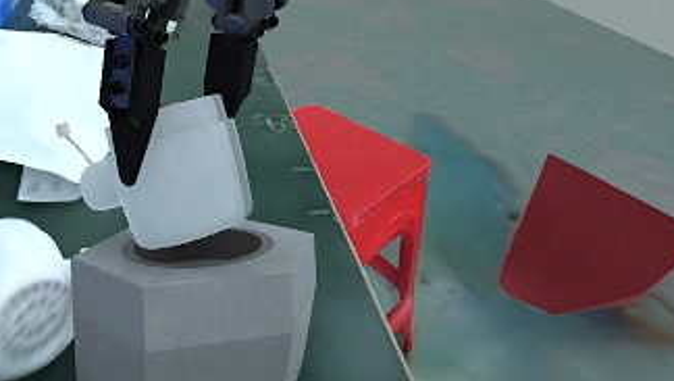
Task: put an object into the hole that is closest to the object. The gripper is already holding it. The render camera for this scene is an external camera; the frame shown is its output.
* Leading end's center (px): (197,230)
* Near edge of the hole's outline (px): (198,264)
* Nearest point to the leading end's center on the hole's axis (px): (197,230)
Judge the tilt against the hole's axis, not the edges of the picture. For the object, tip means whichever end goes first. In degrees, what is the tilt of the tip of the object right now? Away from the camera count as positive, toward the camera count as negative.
-4.4°
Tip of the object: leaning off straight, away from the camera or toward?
Toward
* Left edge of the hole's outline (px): (133,247)
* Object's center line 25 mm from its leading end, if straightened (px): (195,174)
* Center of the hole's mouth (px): (198,244)
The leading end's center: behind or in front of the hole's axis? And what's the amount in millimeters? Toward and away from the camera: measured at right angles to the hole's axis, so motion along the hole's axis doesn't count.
Can't tell exactly from this view: somewhere between 8.0 mm in front and 7.0 mm behind. I'd look again from closer, or from another side.
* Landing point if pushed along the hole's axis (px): (198,244)
